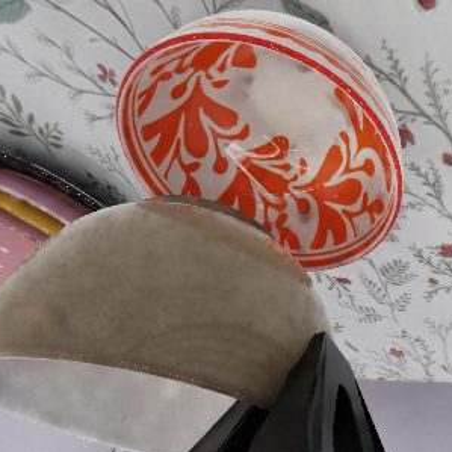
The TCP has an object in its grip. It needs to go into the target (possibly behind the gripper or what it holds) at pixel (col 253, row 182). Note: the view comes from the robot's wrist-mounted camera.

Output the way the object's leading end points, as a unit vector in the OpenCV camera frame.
[0.16, -0.90, 0.41]
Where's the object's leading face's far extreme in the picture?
(187, 286)
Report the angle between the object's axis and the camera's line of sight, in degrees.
59
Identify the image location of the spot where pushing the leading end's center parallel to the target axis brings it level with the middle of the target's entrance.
(237, 178)
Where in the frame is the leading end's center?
(202, 250)
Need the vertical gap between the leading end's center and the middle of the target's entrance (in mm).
36.2
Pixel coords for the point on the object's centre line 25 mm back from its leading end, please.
(186, 312)
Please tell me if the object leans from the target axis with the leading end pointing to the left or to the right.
left
